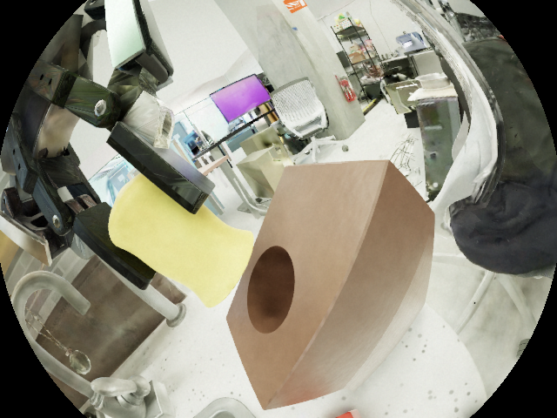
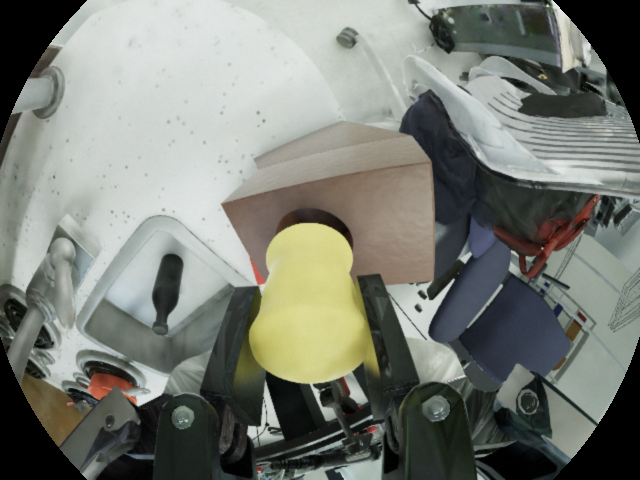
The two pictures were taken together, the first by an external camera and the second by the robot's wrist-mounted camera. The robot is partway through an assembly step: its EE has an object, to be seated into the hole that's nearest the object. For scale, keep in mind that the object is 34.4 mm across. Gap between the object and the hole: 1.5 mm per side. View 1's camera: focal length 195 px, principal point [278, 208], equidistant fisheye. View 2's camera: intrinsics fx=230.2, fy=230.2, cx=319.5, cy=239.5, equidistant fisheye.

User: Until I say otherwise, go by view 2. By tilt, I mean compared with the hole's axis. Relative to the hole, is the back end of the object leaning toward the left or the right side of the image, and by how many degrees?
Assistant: Toward the right side, 11 degrees

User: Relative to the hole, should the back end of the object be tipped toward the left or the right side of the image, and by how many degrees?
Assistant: Toward the left side, 11 degrees
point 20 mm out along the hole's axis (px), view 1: [220, 279]
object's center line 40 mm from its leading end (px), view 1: [140, 207]
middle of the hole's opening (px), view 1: [266, 289]
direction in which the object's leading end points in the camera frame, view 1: [0.73, 0.59, 0.35]
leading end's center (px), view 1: [227, 268]

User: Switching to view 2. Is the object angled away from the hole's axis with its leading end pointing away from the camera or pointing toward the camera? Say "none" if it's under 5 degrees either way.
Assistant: away
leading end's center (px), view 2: [309, 261]
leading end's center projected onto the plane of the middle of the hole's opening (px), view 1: [266, 277]
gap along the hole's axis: 17.6 mm
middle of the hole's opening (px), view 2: [313, 242]
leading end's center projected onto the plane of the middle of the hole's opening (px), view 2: [318, 235]
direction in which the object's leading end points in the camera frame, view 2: [-0.04, -0.49, 0.87]

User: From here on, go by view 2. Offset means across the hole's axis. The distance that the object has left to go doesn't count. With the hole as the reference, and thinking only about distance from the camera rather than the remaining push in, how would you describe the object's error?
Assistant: Closer to the camera than the target

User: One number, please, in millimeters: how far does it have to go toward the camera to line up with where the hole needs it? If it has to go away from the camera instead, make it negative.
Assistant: -5.1 mm
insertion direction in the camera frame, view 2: [0.20, -0.60, 0.77]
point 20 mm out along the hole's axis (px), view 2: [302, 273]
